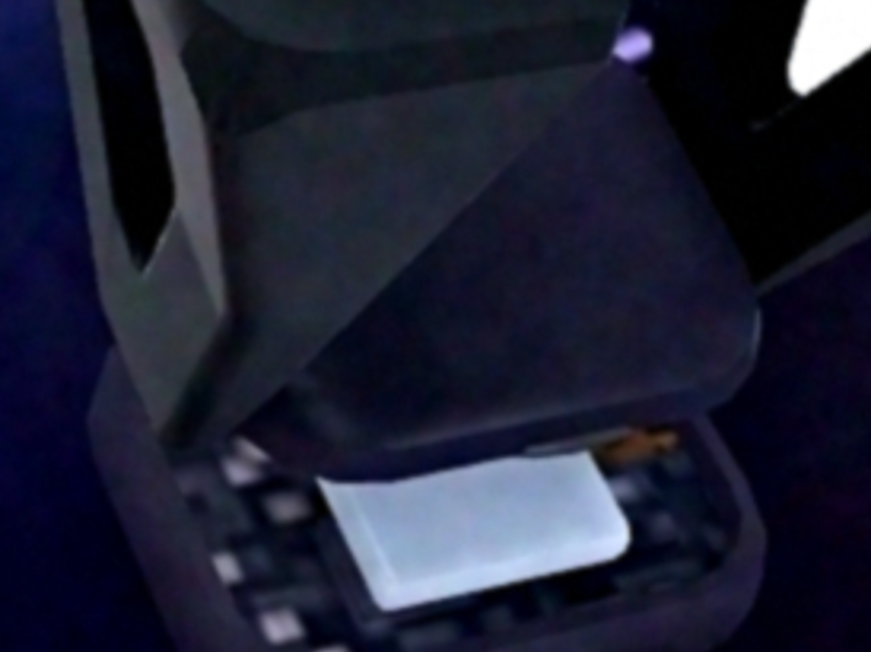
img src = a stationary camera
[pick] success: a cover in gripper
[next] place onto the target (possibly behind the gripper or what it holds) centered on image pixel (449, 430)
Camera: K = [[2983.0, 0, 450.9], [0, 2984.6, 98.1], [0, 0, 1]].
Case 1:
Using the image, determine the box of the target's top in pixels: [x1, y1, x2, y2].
[260, 285, 642, 591]
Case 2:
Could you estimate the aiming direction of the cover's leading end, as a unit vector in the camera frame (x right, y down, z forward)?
[-0.26, 0.63, 0.73]
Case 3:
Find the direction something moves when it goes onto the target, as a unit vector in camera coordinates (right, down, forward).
[-0.21, 0.71, 0.67]
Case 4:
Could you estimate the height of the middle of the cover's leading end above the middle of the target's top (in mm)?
9.8 mm
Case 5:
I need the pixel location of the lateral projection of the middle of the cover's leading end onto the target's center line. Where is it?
(478, 340)
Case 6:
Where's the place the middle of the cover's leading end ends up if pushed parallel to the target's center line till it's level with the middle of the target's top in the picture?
(415, 338)
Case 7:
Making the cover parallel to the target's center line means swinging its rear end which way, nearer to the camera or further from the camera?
further
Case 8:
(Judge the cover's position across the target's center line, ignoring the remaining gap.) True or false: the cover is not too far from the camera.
False
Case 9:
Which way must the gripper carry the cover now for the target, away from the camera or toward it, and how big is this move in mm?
Toward the camera, 7.6 mm.
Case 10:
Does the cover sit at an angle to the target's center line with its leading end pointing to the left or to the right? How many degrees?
left, 4 deg
